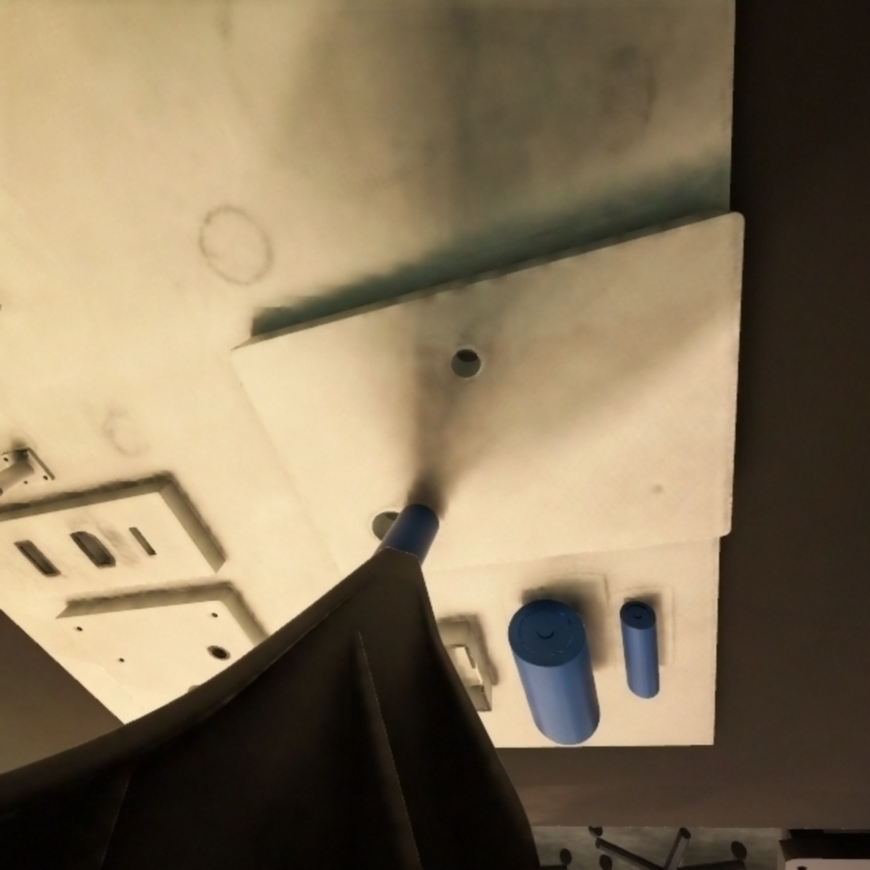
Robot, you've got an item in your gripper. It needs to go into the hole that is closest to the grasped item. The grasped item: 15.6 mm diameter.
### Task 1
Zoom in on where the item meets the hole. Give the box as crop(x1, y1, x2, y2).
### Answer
crop(330, 450, 500, 620)
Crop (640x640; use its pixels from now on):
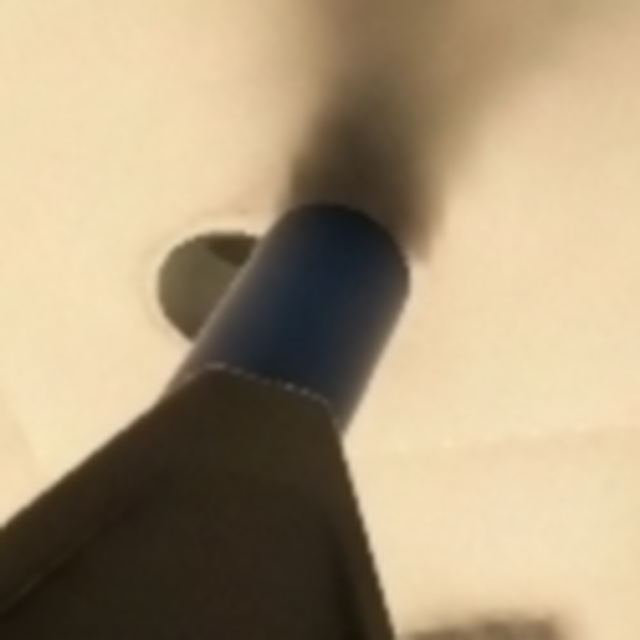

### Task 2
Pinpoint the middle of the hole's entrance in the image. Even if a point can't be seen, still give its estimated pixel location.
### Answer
(237, 297)

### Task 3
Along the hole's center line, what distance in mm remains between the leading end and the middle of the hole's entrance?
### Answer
3.4 mm

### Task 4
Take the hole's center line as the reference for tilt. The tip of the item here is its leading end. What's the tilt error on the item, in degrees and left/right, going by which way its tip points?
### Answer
10.2° right

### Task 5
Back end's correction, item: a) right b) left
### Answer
a

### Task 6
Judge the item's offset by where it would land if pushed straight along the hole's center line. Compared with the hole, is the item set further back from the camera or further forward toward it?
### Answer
Further forward

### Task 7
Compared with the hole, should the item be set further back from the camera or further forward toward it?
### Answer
Further back

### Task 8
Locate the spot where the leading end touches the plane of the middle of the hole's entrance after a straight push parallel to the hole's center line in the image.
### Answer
(341, 246)

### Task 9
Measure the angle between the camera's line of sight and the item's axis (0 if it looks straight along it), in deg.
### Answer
37.0°

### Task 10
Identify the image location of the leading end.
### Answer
(336, 269)

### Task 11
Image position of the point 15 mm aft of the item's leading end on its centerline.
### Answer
(286, 358)

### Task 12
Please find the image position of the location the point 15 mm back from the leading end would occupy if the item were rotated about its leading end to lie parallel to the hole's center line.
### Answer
(311, 378)

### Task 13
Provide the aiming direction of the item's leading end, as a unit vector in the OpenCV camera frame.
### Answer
[0.27, -0.35, 0.90]
